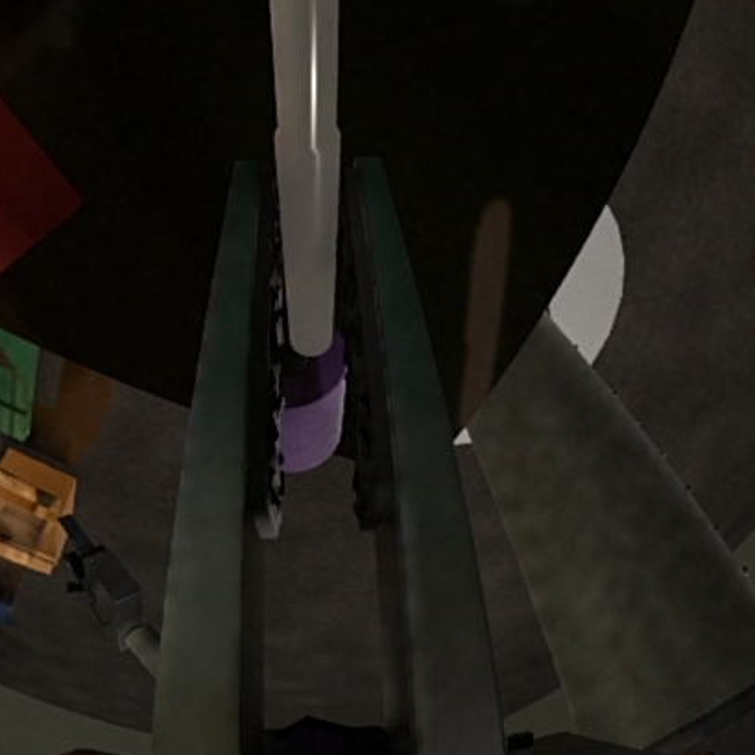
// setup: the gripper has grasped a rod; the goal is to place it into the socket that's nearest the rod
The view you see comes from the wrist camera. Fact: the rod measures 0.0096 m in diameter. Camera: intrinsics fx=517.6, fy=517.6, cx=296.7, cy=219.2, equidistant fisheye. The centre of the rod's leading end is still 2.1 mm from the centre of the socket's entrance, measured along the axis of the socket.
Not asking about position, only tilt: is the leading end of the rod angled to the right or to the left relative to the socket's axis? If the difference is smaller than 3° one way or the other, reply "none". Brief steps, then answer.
Leading end at [311, 340]
50 mm back along its center line: [308, 179]
If it were straight, that would be at [308, 160]
The difference has a component of 1.6 px to the left
At about 6.25 px/mm, that's 1.6 / 6.25 = 0.3 mm
Its rear end leans asin(0.3 / 50) = 0° that way
=> none
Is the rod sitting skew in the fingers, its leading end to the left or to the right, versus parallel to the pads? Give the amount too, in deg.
0°
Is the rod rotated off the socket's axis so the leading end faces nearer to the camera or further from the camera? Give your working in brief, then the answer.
If it were straight, the rod would be seen about 35° from end-on
It's seen about 30° from end-on
Its rear end leans 35 - 30 = 5° nearer to the camera, so its leading end points further from the camera
=> further
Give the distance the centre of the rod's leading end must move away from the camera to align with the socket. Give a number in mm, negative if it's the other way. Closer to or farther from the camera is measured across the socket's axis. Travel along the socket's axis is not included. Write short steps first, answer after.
Leading end at [311, 340], socket at [286, 355]
Gap along the axis ≈ 2.1 mm
Pushed straight in, it lands at [311, 345]
Its miss has a component of 9.0 px further from the camera
Scale that way ≈ 3.52 px/mm
Offset = 9.0 / 3.52 = 2.6 mm
=> -2.6
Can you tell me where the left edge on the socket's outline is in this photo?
[262, 356]
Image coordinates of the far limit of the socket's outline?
[285, 337]
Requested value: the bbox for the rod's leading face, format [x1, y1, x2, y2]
[290, 323, 331, 358]
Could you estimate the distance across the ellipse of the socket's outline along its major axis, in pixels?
46 px
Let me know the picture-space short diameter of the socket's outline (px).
37 px
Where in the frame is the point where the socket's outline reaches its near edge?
[286, 375]
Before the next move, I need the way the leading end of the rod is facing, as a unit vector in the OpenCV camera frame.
[0.03, 0.68, 0.73]
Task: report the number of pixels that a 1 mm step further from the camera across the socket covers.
3.6
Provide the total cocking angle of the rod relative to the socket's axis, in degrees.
6°
